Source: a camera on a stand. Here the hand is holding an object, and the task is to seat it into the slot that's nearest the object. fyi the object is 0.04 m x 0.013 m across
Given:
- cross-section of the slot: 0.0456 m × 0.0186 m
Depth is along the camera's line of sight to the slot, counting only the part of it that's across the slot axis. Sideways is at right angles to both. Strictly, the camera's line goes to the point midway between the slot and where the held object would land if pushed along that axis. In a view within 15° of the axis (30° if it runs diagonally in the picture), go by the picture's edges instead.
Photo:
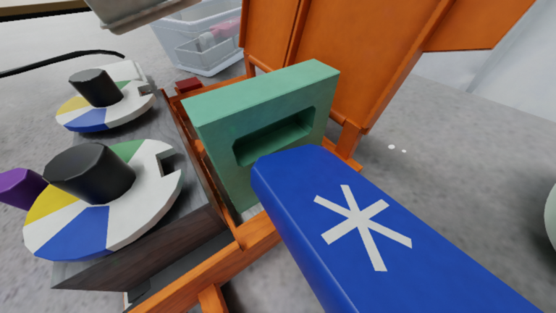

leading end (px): (283, 158)
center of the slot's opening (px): (278, 136)
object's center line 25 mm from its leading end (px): (317, 193)
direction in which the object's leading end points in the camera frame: [-0.50, -0.55, 0.67]
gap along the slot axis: 7.5 mm
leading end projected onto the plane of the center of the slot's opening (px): (275, 149)
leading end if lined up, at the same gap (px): (287, 145)

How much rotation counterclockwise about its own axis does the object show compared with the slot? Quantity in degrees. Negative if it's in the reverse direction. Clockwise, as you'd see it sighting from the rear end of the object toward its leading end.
-12

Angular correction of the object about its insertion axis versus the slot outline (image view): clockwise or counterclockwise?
counterclockwise

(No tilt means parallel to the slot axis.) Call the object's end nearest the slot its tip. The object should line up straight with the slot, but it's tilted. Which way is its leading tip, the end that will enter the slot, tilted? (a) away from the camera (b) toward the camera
a

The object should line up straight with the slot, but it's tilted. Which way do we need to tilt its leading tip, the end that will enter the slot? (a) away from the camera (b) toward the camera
b

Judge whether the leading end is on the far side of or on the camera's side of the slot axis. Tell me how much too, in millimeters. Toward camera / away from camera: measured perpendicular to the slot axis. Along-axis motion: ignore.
6.1 mm to the far side

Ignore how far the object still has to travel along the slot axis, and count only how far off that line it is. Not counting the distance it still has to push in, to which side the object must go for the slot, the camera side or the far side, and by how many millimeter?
To the camera side, 6.1 mm.
